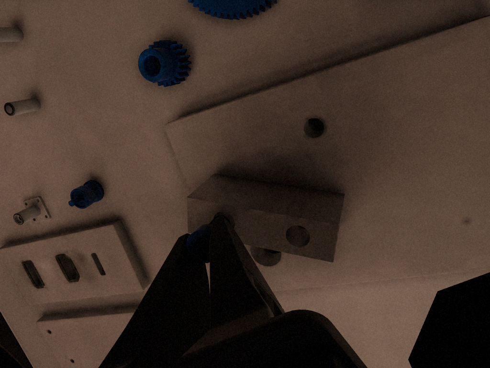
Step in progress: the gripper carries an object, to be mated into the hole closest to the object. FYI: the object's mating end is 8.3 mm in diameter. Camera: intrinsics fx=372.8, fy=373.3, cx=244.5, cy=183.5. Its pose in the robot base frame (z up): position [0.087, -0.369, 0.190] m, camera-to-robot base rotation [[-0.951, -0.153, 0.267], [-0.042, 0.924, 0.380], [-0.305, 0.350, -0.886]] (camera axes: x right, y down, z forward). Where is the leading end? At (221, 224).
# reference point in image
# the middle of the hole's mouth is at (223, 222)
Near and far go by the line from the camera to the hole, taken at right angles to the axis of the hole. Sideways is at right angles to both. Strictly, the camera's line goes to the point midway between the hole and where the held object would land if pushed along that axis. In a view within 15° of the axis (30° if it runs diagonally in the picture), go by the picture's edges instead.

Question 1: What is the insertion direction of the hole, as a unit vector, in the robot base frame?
[0.00, 0.00, -1.00]
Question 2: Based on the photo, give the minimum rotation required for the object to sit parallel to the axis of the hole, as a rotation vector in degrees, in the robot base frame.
[-10, 6, 0]
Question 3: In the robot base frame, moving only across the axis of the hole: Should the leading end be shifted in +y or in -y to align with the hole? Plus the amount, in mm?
0 mm
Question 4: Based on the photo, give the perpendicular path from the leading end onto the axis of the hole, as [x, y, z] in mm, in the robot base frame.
[-0.6, -0.3, 0.0]
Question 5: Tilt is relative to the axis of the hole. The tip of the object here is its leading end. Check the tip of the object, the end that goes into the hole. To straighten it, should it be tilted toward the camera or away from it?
Toward the camera
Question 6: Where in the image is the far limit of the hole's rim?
(217, 229)
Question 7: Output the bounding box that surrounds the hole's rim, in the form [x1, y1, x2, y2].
[213, 211, 234, 232]
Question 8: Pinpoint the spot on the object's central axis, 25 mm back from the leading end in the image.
(204, 243)
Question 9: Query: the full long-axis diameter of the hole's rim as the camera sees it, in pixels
23 px
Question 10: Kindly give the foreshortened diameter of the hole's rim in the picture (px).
19 px
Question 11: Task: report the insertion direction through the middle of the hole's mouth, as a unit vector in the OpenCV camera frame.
[0.31, -0.35, 0.89]
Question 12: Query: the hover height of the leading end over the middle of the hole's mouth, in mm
1 mm
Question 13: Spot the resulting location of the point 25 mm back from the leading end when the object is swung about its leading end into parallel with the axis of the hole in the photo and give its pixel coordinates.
(197, 253)
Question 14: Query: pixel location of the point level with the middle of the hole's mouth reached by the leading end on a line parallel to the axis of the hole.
(222, 222)
